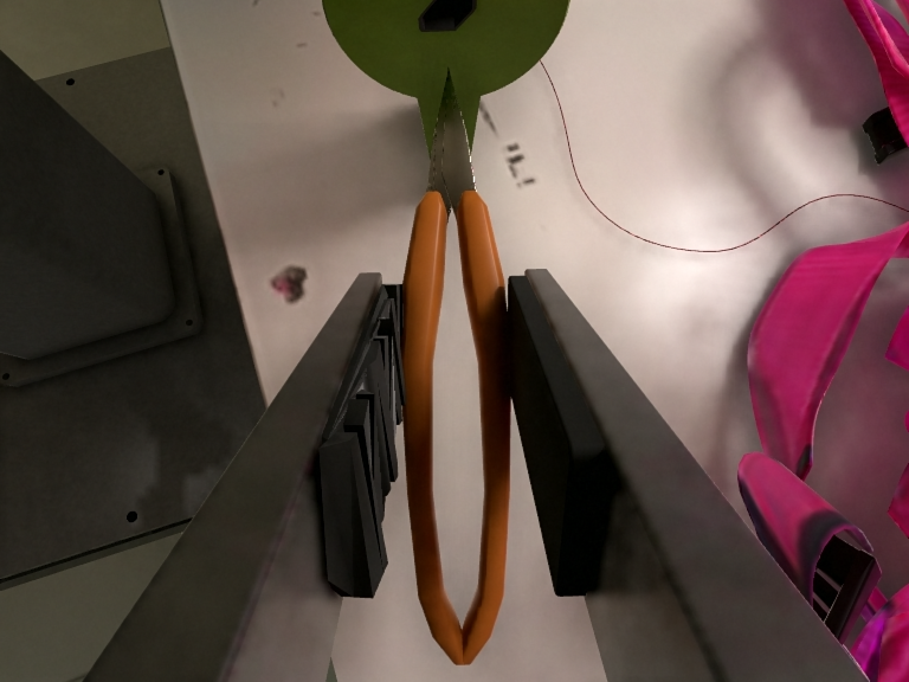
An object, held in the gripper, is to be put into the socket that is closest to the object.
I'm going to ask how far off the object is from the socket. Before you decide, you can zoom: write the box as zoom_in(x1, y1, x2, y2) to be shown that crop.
zoom_in(280, 0, 560, 280)
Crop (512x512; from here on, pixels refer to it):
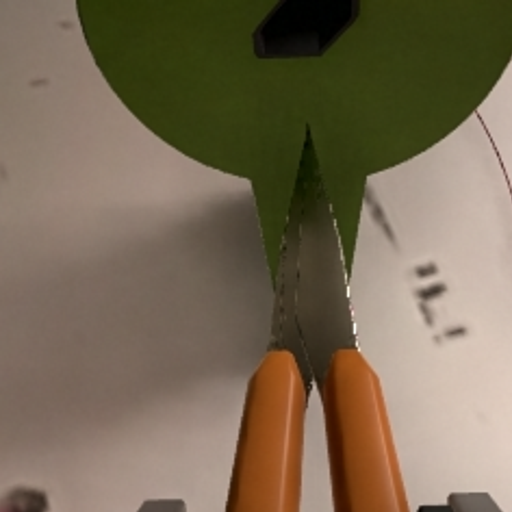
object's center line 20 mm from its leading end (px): (312, 303)
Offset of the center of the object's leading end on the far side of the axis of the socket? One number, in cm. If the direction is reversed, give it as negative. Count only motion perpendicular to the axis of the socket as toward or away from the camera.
+0.81
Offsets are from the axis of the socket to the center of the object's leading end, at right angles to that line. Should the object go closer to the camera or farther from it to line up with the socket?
Closer
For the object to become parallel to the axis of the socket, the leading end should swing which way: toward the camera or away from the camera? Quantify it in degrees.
away, 6.4°
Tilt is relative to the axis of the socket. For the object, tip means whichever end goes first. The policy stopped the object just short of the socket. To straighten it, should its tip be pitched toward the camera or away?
Its tip should be pitched away from the camera.
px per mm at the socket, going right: 10.0
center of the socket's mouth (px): (305, 24)
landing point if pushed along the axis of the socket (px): (306, 92)
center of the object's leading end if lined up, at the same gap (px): (306, 63)
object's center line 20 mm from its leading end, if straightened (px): (312, 291)
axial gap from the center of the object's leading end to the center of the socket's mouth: 0.48 cm
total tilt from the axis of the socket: 6.4°
